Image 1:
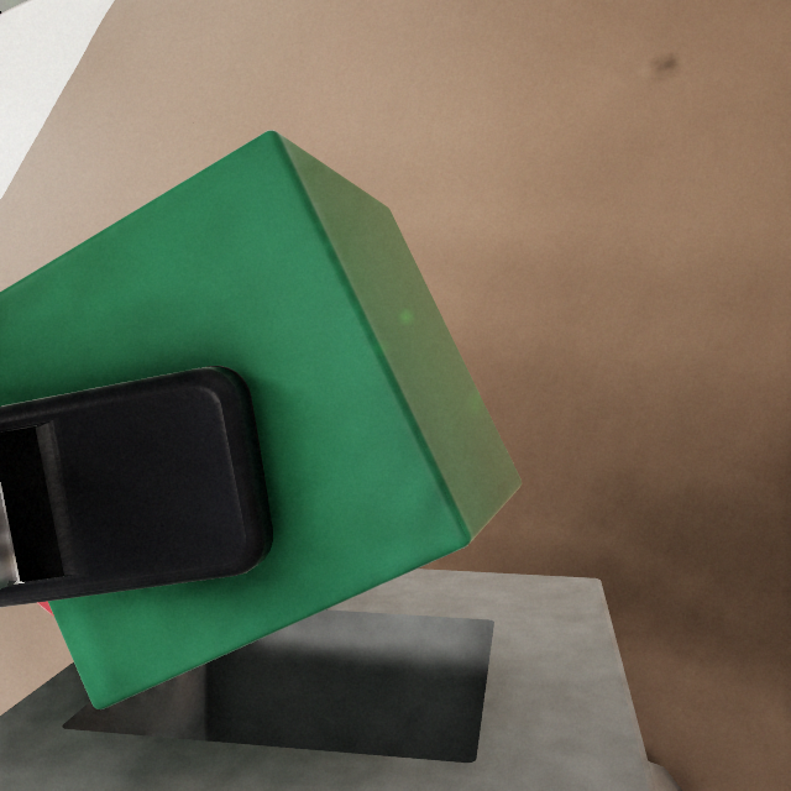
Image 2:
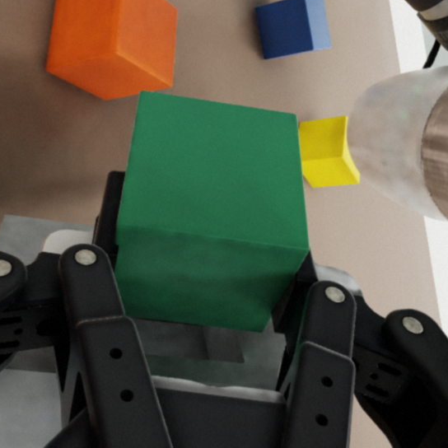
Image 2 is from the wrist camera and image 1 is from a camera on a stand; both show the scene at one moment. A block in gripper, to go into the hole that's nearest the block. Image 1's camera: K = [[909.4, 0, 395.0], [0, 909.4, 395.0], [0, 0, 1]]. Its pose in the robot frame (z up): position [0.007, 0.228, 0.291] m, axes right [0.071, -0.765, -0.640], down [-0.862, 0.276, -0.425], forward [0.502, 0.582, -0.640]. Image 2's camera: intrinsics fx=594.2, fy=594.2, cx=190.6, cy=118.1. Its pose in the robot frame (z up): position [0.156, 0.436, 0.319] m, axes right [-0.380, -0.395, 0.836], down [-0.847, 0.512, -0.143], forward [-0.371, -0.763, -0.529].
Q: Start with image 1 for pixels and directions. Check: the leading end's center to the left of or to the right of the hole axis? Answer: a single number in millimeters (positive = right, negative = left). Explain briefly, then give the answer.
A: Leading end at (340, 583), hole at (311, 665)
Gap along the axis ≈ 15.0 mm
Pushed straight in, it lands at (339, 693)
Its miss has a component of 28.2 px right
Scale that way ≈ 7.24 px/mm
Offset = 28.2 / 7.24 = 3.9 mm
Final answer: 3.9

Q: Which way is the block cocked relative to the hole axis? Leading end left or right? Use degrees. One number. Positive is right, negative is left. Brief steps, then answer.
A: Leading end at (340, 583)
30 mm back along its center line: (246, 379)
If it were straight, that would be at (342, 355)
The difference has a component of 97.9 px left
At about 7.62 px/mm, that's 97.9 / 7.62 = 12.8 mm
Its tail end leans asin(12.8 / 30) = 25° that way, so its leading end points right
Final answer: 25

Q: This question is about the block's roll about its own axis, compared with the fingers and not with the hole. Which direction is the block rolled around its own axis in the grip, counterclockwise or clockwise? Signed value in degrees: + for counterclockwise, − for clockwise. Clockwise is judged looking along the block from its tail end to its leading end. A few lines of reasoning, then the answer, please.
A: Across its leading end, its midline runs from (191, 651) to (504, 508)
Square in the fingers, that would run from (190, 651) to (504, 508)
So it's rolled about 0°
Final answer: 0

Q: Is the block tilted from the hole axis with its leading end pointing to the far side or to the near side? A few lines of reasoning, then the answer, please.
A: If it were straight, the block would be seen about 74° from end-on
It's seen about 86° from end-on
Its tail end leans 86 - 74 = 12° to the far side, so its leading end points to the near side
Final answer: Near side

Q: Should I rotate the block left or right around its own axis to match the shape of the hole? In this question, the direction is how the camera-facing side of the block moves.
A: Right

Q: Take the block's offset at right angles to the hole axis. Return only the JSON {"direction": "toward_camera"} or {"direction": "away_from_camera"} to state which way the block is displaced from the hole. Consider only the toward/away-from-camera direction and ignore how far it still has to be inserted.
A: {"direction": "toward_camera"}

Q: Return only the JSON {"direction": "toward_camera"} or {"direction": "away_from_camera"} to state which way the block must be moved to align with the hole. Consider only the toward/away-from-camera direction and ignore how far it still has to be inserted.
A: {"direction": "away_from_camera"}
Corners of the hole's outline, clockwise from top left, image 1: (58, 728), (206, 602), (494, 620), (475, 763)
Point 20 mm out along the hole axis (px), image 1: (312, 528)
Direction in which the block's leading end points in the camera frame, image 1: [0.43, 0.90, -0.08]
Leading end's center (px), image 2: (190, 254)
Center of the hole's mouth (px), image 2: (155, 301)
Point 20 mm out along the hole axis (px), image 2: (167, 247)
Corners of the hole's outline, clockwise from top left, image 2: (81, 250), (217, 266), (245, 363), (72, 347)
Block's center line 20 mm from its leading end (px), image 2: (200, 220)
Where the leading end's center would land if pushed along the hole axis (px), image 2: (180, 293)

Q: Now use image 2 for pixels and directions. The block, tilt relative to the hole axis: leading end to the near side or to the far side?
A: Far side

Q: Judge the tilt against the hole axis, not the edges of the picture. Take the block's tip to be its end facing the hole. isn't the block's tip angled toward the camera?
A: no
